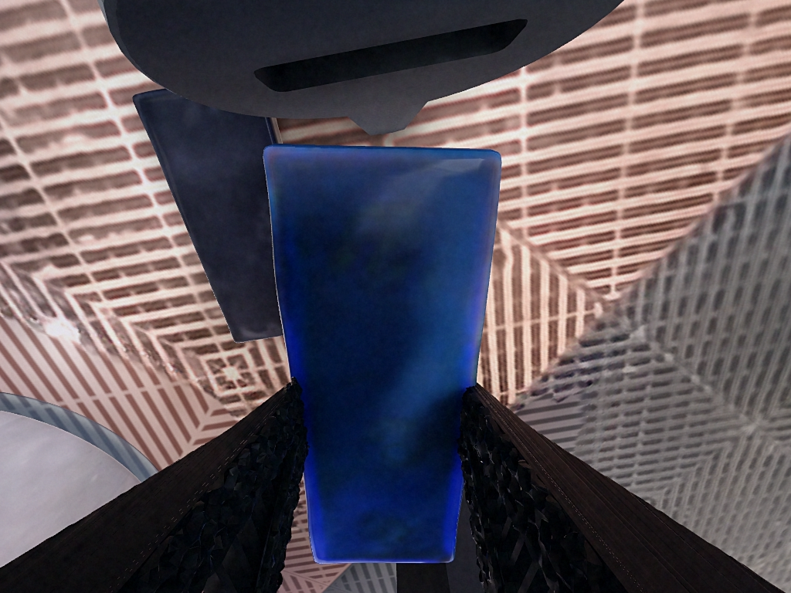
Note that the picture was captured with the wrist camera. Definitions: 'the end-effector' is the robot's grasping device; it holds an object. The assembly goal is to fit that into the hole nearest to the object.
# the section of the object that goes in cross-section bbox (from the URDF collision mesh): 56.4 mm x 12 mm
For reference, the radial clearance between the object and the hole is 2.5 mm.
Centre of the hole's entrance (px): (388, 59)
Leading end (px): (383, 147)
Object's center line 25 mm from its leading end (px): (383, 252)
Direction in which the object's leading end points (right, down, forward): [0.02, -0.94, -0.33]
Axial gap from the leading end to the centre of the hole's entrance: 19 mm
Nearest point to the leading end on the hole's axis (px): (400, 148)
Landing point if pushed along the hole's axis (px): (368, 49)
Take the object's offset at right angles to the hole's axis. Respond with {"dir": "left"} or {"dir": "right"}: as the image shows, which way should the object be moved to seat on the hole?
{"dir": "right"}
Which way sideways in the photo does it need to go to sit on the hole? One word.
right
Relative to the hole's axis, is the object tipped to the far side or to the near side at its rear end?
Near side
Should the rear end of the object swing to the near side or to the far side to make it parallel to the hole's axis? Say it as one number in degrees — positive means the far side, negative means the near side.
2
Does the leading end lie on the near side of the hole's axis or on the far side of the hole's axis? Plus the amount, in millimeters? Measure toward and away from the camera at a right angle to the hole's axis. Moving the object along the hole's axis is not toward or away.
8 mm to the near side
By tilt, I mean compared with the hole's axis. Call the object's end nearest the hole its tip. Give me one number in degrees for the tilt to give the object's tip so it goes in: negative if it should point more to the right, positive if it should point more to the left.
+10°
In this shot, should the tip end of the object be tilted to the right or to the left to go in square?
It should be tilted to the left.
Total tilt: 10 degrees
